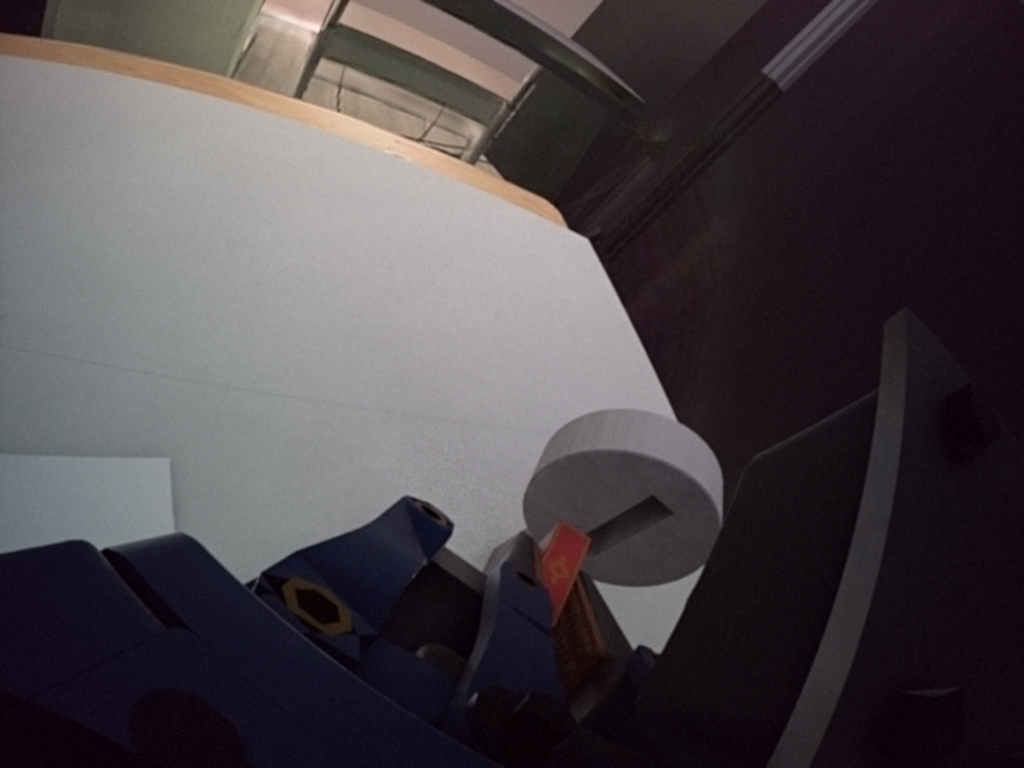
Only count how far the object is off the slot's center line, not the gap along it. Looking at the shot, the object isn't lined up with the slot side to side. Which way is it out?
Left

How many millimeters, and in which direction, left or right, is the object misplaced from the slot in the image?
21.5 mm, left

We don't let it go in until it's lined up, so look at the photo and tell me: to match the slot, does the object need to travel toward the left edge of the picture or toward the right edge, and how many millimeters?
Toward the right edge, 21.5 mm

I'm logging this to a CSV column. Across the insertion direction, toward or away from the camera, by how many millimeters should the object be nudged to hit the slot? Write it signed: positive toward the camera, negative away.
-13.1

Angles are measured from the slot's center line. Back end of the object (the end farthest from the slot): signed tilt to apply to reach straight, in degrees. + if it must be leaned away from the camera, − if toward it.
5°

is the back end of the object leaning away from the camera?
no

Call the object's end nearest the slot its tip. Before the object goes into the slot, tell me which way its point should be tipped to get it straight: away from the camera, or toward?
Toward

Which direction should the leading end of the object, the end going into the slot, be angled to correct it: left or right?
left

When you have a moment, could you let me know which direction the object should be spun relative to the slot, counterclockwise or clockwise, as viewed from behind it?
Clockwise
